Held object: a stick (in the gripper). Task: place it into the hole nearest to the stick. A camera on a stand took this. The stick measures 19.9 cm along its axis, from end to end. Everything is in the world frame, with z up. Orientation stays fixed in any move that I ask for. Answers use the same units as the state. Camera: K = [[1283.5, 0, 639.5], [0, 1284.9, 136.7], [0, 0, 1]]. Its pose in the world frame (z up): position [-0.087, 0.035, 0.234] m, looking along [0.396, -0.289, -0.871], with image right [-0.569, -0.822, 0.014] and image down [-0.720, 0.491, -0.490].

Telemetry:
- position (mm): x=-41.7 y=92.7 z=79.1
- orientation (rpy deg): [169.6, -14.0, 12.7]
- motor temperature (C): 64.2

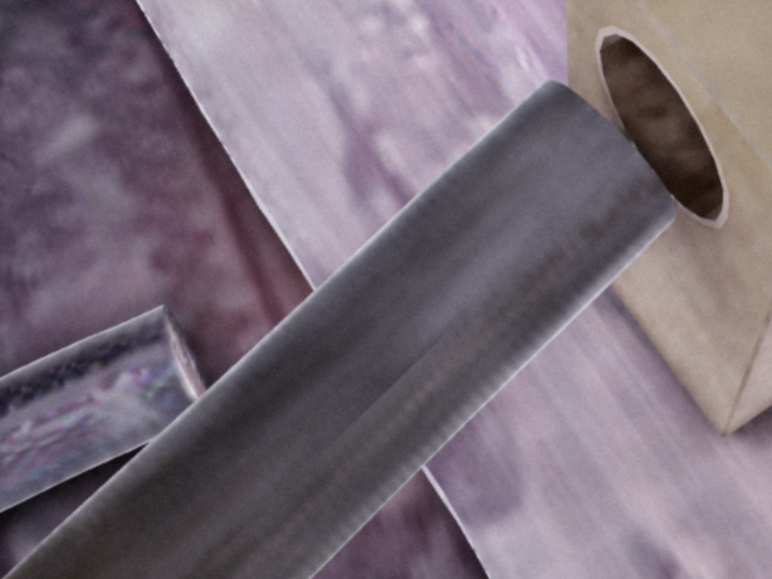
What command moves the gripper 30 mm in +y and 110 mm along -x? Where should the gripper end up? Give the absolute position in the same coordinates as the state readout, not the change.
x=-151.7 y=122.7 z=79.1
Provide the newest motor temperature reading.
64.2 C
